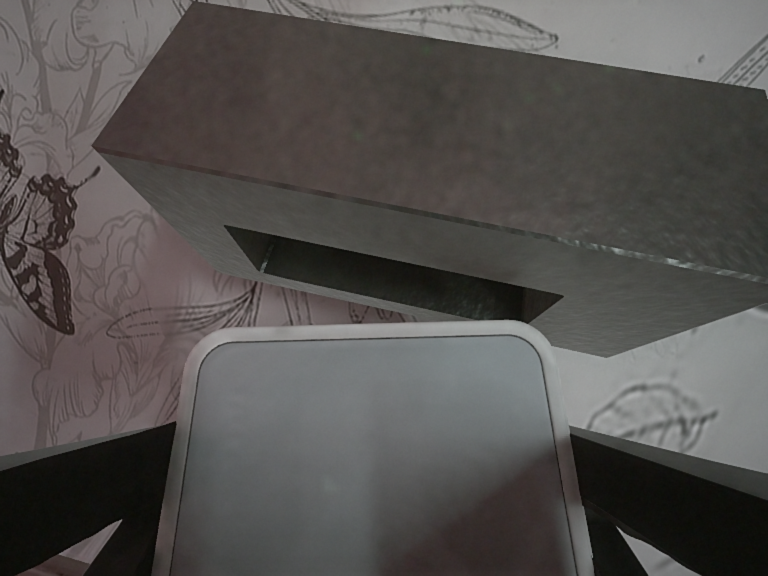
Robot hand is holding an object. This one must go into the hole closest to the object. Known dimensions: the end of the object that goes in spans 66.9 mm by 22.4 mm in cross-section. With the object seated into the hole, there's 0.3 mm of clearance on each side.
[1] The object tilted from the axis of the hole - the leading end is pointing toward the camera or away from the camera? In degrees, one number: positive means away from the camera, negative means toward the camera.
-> -2

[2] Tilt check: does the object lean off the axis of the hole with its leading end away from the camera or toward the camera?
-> toward

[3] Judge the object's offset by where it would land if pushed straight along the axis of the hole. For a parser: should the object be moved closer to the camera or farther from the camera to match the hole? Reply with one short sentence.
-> It should be moved closer to the camera.

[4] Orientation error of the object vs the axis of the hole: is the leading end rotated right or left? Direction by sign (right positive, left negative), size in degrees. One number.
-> -15

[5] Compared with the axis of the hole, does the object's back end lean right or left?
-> right

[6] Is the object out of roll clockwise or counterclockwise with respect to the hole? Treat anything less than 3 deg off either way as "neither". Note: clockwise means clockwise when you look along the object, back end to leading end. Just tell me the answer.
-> neither

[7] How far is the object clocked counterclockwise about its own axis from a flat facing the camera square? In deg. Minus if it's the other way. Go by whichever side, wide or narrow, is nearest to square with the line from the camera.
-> 2

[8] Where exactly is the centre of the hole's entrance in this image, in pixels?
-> [386, 282]

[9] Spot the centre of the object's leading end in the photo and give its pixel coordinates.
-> [371, 334]

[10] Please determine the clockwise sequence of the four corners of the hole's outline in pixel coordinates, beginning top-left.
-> [222, 224], [565, 295], [520, 329], [258, 272]

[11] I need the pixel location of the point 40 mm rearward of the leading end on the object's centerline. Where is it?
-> [375, 559]

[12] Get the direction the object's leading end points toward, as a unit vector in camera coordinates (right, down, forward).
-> [-0.02, -0.94, 0.34]

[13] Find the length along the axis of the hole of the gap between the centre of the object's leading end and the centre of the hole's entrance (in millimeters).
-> 12.0 mm

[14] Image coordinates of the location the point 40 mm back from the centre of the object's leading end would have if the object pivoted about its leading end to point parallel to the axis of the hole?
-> [316, 556]

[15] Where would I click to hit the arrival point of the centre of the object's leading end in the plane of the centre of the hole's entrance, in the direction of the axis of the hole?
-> [384, 284]

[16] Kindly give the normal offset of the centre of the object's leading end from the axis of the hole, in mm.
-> 1.6 mm
